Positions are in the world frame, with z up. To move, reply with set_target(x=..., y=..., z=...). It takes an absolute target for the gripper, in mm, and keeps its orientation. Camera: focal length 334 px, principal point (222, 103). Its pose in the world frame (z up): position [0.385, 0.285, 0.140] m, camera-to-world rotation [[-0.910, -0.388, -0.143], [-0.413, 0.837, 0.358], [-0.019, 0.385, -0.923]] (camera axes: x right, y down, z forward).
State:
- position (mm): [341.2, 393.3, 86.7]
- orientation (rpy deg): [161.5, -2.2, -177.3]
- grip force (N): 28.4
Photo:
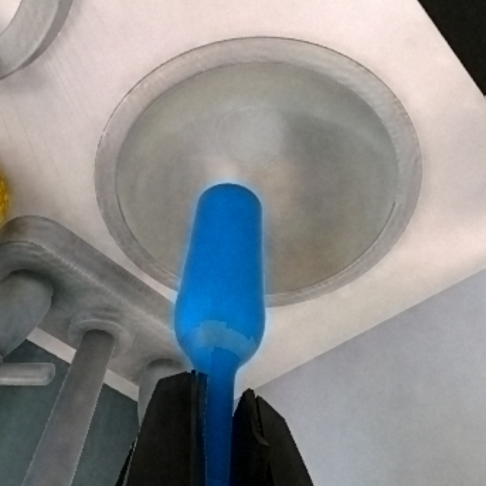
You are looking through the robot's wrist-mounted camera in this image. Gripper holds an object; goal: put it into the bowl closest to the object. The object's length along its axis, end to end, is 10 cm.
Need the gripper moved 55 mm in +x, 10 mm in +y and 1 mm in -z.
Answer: set_target(x=396.2, y=403.3, z=85.7)
